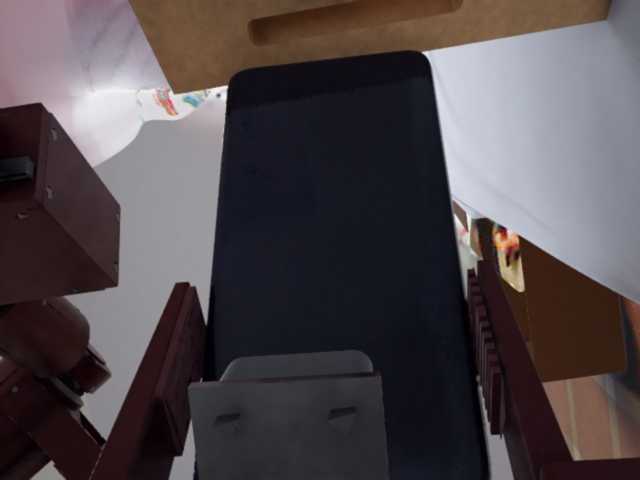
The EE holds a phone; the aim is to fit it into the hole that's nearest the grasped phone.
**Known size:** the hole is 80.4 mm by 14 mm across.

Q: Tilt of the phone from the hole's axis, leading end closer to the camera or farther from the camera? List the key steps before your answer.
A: If it were straight, the phone would be seen about 48° from end-on
It's seen about 42° from end-on
Its tail end leans 48 - 42 = 6° closer to the camera, so its leading end points farther from the camera
Answer: farther
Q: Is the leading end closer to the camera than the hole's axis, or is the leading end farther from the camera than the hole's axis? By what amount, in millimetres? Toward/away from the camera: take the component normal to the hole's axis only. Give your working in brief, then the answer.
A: Leading end at [327, 64], hole at [354, 15]
Gap along the axis ≈ 15.5 mm
Pushed straight in, it lands at [323, 32]
Its miss has a component of 11.1 px farther from the camera
Scale that way ≈ 1.96 px/mm
Offset = 11.1 / 1.96 = 5.7 mm
Answer: 5.7 mm farther
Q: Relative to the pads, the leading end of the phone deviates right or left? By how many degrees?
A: 0°
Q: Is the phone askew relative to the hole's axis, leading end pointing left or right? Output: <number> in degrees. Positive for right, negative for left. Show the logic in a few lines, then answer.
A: Leading end at [327, 64]
50 mm back along its center line: [330, 168]
If it were straight, that would be at [344, 177]
The difference has a component of 11.7 px left
At about 3.02 px/mm, that's 11.7 / 3.02 = 3.9 mm
Its tail end leans asin(3.9 / 50) = 4° that way, so its leading end points right
Answer: 4
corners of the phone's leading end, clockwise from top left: [237, 67], [418, 46], [418, 60], [241, 81]
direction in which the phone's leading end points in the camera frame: [-0.01, -0.83, 0.56]
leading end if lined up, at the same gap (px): [360, 47]
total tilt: 8°
